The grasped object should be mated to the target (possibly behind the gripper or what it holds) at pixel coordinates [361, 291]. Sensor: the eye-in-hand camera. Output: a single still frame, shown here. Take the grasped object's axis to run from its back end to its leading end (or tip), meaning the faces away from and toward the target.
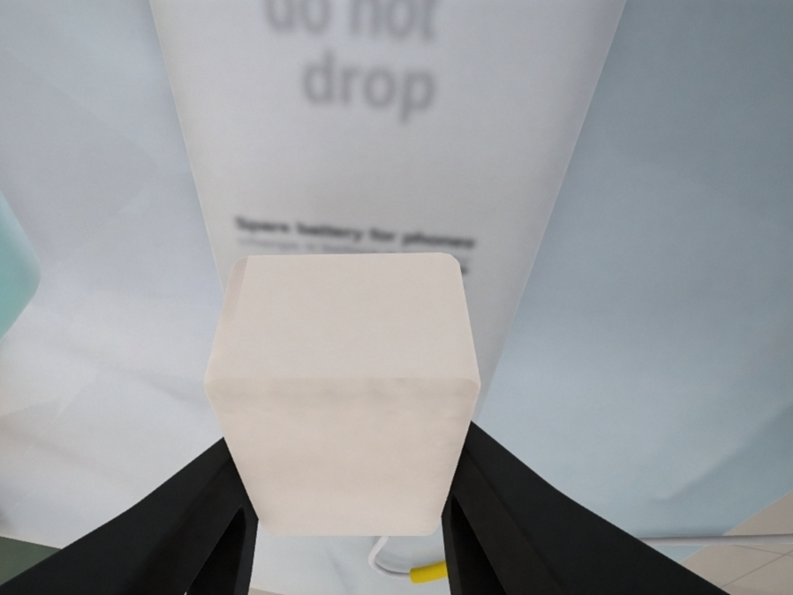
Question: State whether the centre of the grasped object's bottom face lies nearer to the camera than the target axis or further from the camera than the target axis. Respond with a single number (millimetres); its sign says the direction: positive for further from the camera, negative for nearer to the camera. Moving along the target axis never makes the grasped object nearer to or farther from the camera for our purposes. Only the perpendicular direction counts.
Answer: -1
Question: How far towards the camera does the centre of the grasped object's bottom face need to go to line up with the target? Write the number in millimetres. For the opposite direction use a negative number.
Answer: -1
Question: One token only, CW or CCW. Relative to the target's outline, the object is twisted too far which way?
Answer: CCW
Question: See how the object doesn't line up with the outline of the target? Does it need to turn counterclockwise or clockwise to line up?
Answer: clockwise
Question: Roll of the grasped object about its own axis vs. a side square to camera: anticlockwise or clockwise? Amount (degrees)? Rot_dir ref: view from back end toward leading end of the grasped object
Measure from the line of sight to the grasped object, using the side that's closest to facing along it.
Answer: 3.0° anticlockwise
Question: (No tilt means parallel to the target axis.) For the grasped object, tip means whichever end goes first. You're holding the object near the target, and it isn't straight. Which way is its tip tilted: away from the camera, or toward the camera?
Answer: toward
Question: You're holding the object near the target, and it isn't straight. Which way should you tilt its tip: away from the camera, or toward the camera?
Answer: away
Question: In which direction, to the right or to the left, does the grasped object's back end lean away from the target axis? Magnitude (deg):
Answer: 8.9° right
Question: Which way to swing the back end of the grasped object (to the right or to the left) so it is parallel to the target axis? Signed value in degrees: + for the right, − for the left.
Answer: -8.9
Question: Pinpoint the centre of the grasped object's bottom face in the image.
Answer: (346, 362)
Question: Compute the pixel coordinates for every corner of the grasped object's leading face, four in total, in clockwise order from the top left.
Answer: (222, 250), (460, 246), (427, 433), (276, 433)
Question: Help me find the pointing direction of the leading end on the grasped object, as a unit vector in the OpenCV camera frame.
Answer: [0.03, -0.77, 0.63]
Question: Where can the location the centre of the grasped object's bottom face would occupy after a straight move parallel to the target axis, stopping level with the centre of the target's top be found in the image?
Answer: (362, 289)
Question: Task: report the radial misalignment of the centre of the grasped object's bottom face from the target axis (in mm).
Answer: 1
